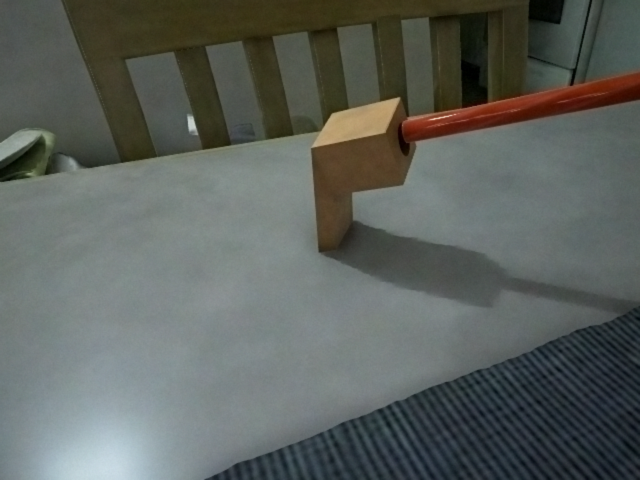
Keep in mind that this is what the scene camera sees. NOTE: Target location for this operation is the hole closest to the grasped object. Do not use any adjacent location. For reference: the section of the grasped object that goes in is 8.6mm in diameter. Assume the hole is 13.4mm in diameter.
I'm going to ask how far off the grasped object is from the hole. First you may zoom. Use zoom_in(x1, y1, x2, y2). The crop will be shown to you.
zoom_in(380, 70, 490, 180)
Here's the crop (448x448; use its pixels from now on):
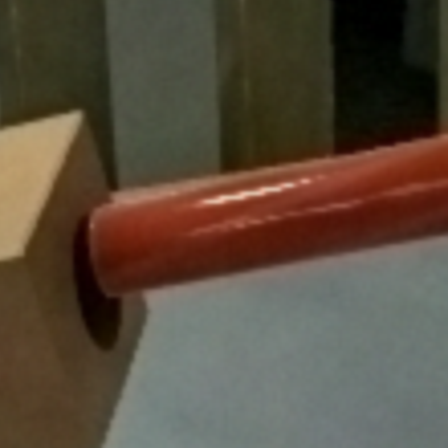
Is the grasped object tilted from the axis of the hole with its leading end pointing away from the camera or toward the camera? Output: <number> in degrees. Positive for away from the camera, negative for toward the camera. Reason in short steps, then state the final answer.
If it were straight, the grasped object would be seen about 72° from end-on
It's seen about 73° from end-on
Its rear end leans 73 - 72 = 1° away from the camera, so its leading end points toward the camera
Answer: -1
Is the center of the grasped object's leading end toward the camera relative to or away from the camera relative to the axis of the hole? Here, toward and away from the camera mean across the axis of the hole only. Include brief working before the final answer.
Leading end at [102, 253], hole at [97, 283]
Gap along the axis ≈ 1.8 mm
Pushed straight in, it lands at [85, 256]
Its miss has a component of 8.3 px toward the camera
Scale that way ≈ 3.33 px/mm
Offset = 8.3 / 3.33 = 2.5 mm
Answer: toward
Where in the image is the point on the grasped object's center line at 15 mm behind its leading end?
[258, 222]
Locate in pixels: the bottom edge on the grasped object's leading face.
[109, 298]
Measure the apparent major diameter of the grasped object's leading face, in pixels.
91
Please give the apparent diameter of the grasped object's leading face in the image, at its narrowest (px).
26
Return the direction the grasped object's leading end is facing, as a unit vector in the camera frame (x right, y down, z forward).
[-0.88, 0.08, 0.47]
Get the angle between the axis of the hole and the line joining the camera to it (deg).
72
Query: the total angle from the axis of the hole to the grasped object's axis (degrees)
1
